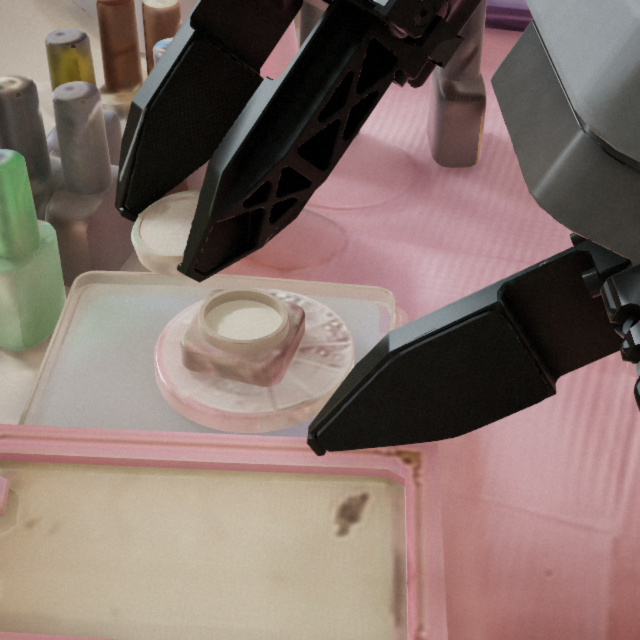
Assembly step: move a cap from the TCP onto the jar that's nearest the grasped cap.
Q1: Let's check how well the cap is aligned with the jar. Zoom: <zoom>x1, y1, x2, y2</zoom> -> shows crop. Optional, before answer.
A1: <zoom>70, 110, 360, 400</zoom>
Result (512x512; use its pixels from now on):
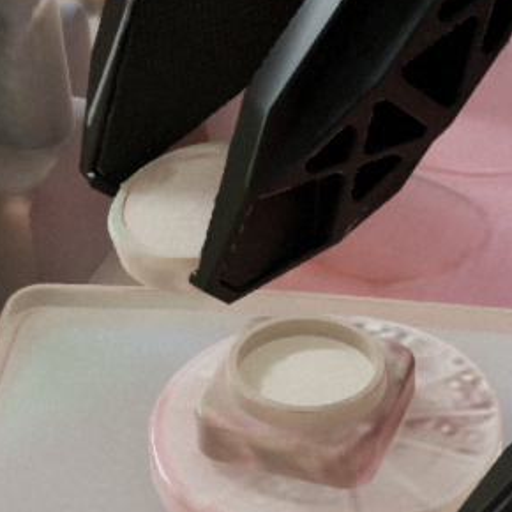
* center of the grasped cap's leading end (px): (214,230)
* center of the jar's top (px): (305,361)
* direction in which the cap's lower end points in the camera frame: [0.17, 0.73, 0.66]
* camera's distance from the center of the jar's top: 32.1 cm
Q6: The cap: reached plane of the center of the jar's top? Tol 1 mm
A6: no
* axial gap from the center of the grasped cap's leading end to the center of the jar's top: 23.4 mm
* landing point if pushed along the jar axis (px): (223,349)
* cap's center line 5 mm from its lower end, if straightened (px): (212,203)
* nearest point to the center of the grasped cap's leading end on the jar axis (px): (300,241)
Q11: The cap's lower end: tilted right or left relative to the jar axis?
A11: right
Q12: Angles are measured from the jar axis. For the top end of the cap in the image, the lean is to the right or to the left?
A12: left
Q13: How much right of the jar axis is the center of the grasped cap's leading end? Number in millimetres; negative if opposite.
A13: -12.9
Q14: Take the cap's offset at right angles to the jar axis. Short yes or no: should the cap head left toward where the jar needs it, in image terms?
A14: No
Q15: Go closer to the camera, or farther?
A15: Closer.
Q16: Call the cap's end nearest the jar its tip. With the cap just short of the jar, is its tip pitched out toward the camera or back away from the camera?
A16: Back away from the camera
